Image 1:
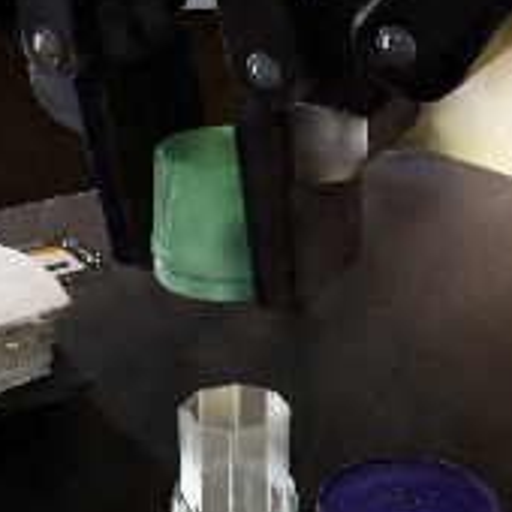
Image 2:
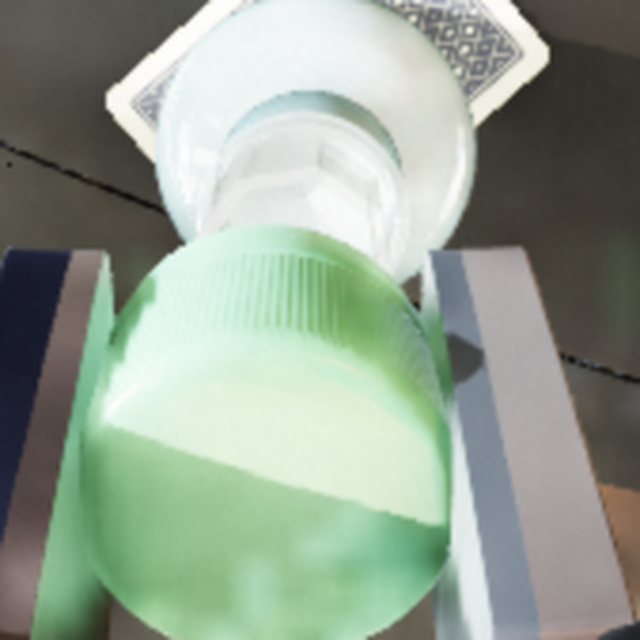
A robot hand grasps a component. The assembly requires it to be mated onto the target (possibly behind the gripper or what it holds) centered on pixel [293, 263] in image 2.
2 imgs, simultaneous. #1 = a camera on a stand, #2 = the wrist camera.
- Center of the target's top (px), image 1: (234, 408)
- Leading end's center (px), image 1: (228, 269)
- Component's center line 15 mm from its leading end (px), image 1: (231, 187)
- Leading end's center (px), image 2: (269, 369)
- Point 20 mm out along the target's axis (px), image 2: (282, 323)
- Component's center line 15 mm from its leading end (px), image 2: (268, 460)
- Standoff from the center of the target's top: 27.5 mm
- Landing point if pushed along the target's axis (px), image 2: (288, 277)
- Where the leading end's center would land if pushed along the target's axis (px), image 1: (227, 410)
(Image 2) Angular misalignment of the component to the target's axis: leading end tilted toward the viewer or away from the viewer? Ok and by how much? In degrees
4° toward
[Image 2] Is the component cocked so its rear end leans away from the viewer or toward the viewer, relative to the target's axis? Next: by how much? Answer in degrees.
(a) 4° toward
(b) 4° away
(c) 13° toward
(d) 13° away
b
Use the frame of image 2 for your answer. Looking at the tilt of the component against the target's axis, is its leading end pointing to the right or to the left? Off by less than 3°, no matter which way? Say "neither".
Left
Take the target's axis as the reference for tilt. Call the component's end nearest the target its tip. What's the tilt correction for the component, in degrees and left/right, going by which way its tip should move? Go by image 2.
4° right
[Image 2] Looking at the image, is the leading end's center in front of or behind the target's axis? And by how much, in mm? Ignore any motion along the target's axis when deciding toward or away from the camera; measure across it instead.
1.6 mm behind
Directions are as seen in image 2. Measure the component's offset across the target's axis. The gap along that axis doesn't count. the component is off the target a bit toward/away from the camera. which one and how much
away, 1.6 mm
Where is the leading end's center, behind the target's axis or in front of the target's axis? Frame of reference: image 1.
In front
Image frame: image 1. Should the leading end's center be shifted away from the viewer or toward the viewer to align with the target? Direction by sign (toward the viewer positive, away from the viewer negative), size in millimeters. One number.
-0.9
